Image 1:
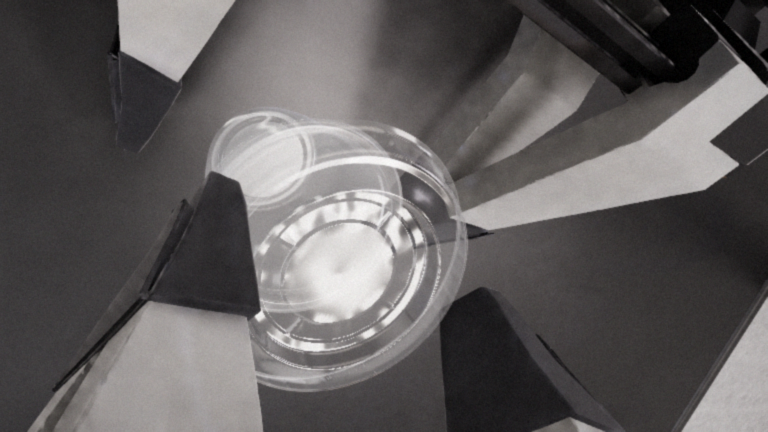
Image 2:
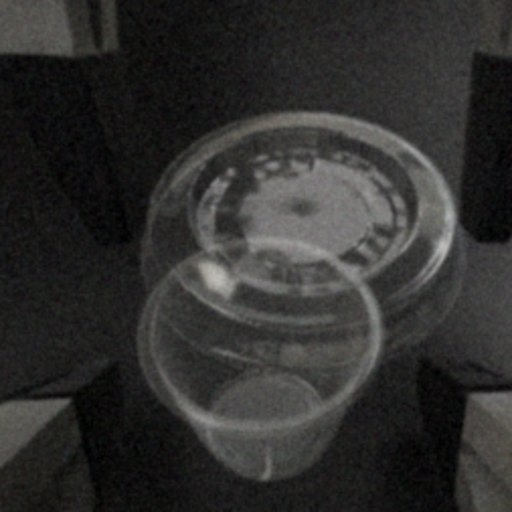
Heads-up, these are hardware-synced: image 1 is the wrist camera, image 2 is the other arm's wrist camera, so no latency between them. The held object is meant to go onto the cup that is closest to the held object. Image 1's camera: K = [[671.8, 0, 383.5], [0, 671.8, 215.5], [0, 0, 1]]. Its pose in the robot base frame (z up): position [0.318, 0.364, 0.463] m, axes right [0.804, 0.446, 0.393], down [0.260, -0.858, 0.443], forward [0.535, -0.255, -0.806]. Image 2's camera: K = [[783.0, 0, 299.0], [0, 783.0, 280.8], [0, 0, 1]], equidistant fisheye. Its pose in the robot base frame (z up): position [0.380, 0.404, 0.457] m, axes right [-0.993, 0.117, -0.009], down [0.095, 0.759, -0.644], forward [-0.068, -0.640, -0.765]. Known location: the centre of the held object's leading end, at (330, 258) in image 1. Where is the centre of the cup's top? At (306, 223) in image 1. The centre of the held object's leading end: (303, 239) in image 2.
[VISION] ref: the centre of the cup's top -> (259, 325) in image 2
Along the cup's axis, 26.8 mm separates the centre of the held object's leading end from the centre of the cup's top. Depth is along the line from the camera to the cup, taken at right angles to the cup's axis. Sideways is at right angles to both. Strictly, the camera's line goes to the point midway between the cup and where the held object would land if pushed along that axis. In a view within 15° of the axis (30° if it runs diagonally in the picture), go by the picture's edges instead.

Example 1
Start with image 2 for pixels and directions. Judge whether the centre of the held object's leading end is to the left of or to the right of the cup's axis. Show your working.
Leading end at (303, 239), cup at (259, 325)
Gap along the axis ≈ 26.8 mm
Pushed straight on, it lands at (304, 346)
Its miss has a component of 43.4 px right
Scale that way ≈ 5.76 px/mm
Offset = 43.4 / 5.76 = 7.5 mm
=> right
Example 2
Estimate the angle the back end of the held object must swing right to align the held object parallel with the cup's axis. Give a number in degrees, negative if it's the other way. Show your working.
Leading end at (303, 239)
10 mm back along its center line: (304, 188)
If it were straight, that would be at (303, 188)
The difference has a component of 0.9 px right
At about 7.34 px/mm, that's 0.9 / 7.34 = 0.1 mm
Its back end leans asin(0.1 / 10) = 1° that way, so its leading end points left
=> -1
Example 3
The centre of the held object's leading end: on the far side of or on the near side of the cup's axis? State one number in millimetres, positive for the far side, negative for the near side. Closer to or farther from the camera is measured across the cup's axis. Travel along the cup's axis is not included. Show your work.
Image 2: leading end at (303, 239), cup at (259, 325)
Image 1: leading end at (330, 258), cup at (306, 223)
Let g be the gap along the axis, d the offset away from image 2's camera, and s the offset to the right in image 2
s ≈ 7.5 mm
In image 2 it looks 12.0 mm out along the axis: 0.6 g + 0.8 d - 0.04 s = 12.0
In image 1 it looks 0.2 mm across the axis (right is positive): -0.85 d - 0.52 s = 0.2
Solving: g = 26.9 mm, d = -4.8 mm
=> -4.8
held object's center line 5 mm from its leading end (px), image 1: (340, 274)
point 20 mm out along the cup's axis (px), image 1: (339, 274)
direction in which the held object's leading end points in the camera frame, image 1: [-0.38, -0.44, 0.81]
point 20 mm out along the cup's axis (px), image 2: (253, 248)
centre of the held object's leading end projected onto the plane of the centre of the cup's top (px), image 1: (285, 191)
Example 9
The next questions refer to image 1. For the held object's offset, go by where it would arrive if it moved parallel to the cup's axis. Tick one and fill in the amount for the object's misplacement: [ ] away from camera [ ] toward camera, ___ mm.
Toward camera, 9.0 mm
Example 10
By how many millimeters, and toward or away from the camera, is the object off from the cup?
9.0 mm toward the camera.
